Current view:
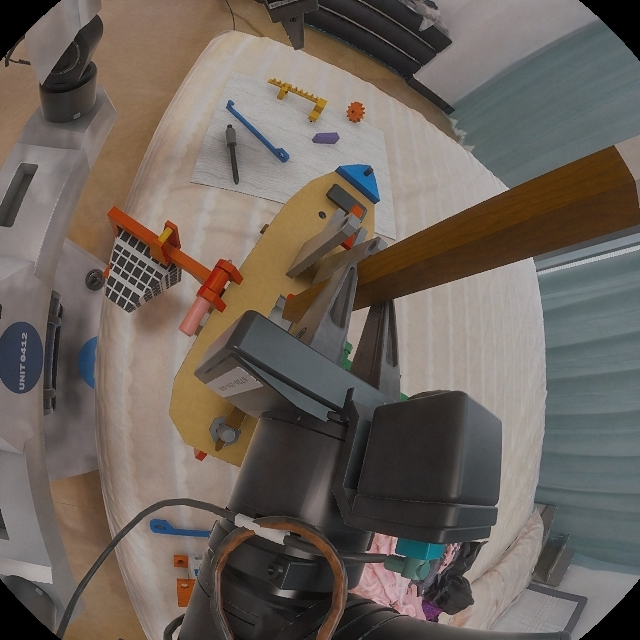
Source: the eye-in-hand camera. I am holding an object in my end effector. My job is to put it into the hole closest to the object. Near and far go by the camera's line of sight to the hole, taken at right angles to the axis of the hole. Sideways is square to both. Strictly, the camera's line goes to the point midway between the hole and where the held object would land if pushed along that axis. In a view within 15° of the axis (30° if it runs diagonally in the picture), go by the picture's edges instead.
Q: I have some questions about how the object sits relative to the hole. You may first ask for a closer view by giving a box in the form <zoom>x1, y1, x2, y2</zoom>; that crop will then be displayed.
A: <zoom>250, 260, 350, 360</zoom>
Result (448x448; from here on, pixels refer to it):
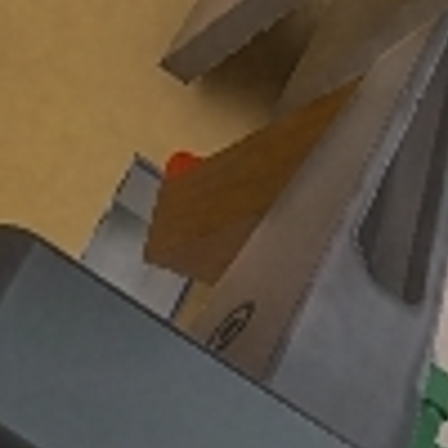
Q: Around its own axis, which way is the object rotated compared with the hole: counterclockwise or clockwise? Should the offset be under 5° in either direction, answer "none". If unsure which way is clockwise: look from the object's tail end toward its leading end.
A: counterclockwise
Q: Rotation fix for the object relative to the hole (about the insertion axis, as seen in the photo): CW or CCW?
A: CW
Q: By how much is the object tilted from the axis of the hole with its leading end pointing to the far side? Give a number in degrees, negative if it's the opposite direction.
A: -1
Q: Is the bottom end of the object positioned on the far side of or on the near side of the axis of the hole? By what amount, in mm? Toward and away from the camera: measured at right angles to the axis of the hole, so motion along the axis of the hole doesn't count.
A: near side, 0.5 mm
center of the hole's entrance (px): (151, 246)
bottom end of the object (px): (201, 226)
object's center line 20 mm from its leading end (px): (249, 205)
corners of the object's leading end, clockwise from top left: (164, 155), (261, 192), (238, 297), (138, 262)
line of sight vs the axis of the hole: 24°
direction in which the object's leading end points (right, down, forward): [-0.50, 0.16, 0.85]
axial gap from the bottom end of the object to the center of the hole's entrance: 26.6 mm
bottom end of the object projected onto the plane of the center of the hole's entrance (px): (149, 249)
